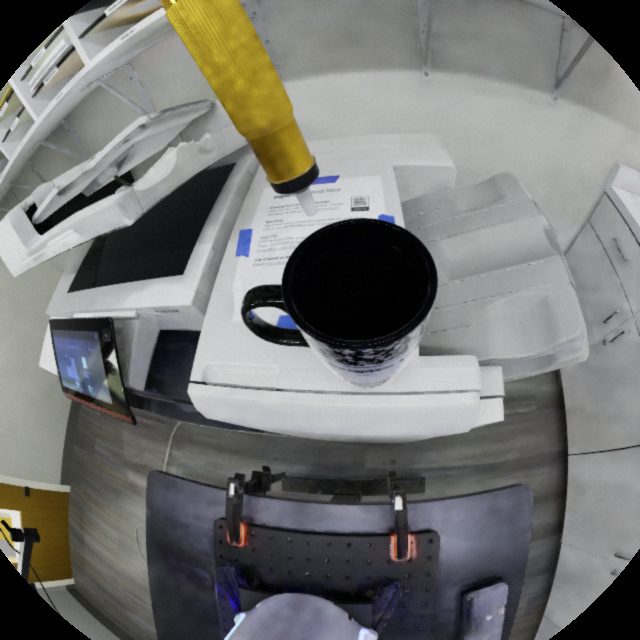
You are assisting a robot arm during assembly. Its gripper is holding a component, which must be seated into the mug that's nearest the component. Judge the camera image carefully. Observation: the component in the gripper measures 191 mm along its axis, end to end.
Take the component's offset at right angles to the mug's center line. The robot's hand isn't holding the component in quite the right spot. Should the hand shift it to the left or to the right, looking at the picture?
It should shift it to the right.
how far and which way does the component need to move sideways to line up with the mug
15.2 mm right
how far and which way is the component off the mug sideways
15.2 mm left
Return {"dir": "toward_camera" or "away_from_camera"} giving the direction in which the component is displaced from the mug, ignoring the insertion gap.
{"dir": "away_from_camera"}
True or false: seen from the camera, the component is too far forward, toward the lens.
False
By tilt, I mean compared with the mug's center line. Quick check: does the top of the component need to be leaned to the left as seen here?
No.
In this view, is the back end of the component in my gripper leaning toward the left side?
Yes
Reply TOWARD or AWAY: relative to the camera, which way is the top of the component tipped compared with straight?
AWAY
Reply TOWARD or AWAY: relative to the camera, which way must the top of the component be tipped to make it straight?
TOWARD
